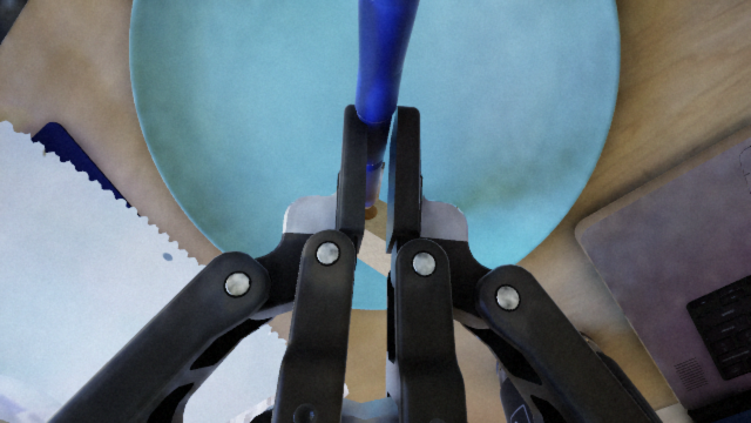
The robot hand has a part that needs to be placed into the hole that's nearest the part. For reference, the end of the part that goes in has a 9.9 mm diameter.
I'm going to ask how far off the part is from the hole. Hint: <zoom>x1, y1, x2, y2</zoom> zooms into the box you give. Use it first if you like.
<zoom>300, 130, 420, 250</zoom>
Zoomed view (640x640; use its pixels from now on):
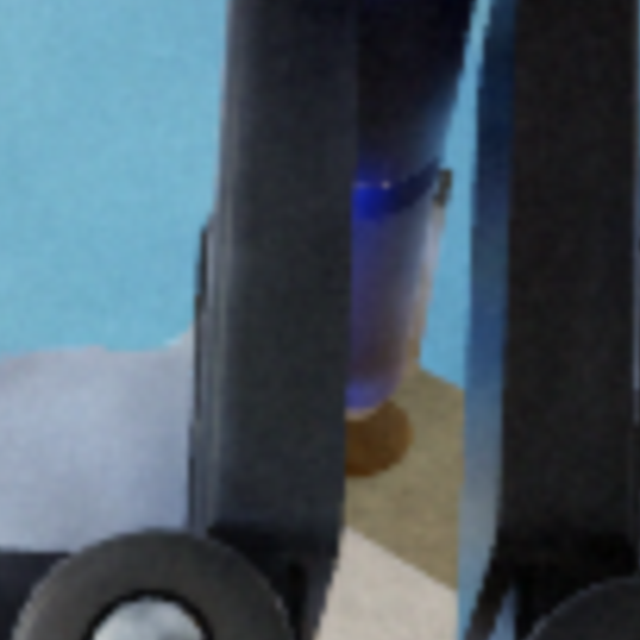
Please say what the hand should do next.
Swing the part's tail end 26.4° away from the camera, pivoting on its leading end. Then guide it straight in.
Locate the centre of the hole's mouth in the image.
(352, 433)
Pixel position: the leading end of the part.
(350, 388)
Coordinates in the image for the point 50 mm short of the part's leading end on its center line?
(374, 170)
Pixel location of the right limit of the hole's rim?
(413, 433)
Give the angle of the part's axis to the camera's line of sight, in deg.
17.6°
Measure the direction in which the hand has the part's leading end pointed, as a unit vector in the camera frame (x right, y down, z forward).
[-0.06, 0.28, 0.96]
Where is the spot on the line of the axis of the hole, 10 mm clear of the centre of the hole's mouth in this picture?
(353, 361)
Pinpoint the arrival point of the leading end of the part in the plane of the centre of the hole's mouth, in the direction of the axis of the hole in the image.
(350, 433)
